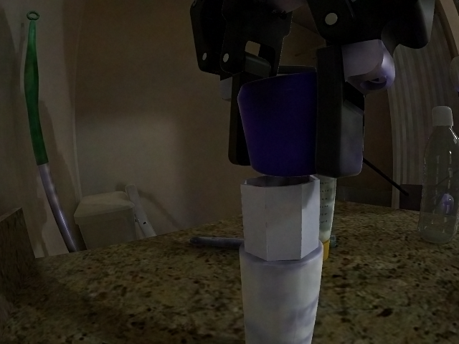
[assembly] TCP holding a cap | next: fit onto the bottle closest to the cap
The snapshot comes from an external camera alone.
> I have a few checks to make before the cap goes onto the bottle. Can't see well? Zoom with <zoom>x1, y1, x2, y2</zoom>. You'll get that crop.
<zoom>230, 40, 430, 240</zoom>
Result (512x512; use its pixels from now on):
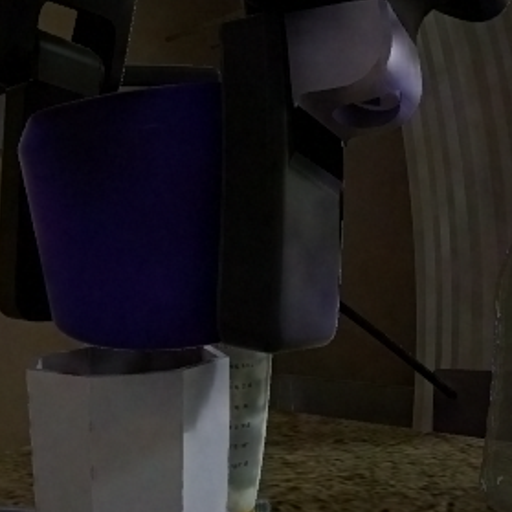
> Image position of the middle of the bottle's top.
(125, 356)
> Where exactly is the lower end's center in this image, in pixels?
(175, 310)
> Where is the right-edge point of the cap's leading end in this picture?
(292, 296)
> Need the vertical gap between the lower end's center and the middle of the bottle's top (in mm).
6.7
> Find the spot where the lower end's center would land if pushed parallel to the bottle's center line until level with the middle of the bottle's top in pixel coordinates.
(177, 355)
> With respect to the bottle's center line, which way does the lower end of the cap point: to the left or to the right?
right
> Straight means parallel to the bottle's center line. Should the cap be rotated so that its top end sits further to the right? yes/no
yes
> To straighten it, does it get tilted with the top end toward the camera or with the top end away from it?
Top away
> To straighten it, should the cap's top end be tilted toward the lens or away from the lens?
Away from the lens, 13 degrees.
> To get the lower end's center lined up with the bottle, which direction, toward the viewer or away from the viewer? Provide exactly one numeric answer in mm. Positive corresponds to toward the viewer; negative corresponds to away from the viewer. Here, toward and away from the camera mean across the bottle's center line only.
-0.7
